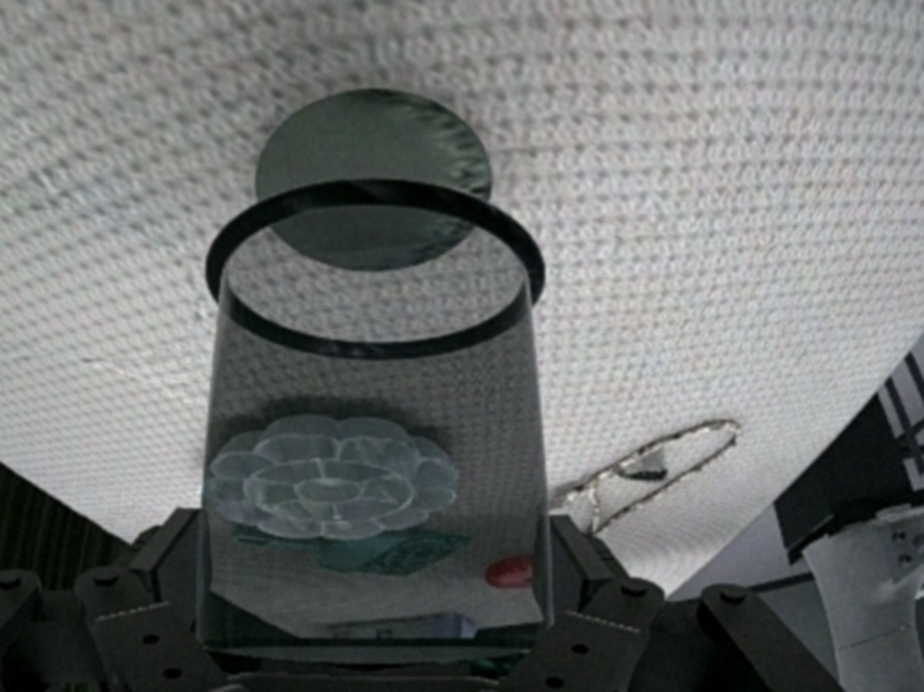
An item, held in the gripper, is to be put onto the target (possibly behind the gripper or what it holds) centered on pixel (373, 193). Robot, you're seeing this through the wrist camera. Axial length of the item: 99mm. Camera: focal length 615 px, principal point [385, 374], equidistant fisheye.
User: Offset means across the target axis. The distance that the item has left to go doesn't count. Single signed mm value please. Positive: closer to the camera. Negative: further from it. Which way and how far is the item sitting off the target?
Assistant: 7
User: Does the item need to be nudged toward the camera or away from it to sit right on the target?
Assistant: Away from it
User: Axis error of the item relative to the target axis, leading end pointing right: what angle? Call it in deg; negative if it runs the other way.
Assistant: 1.1
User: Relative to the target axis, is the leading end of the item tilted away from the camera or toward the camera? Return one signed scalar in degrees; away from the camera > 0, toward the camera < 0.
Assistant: -11.3
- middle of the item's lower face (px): [374, 278]
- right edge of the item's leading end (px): [535, 280]
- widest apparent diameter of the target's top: 238 px
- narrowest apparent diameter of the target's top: 178 px
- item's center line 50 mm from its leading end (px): [373, 459]
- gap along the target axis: 43 mm
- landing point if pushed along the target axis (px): [372, 177]
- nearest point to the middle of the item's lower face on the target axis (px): [375, 293]
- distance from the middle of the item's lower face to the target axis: 7 mm
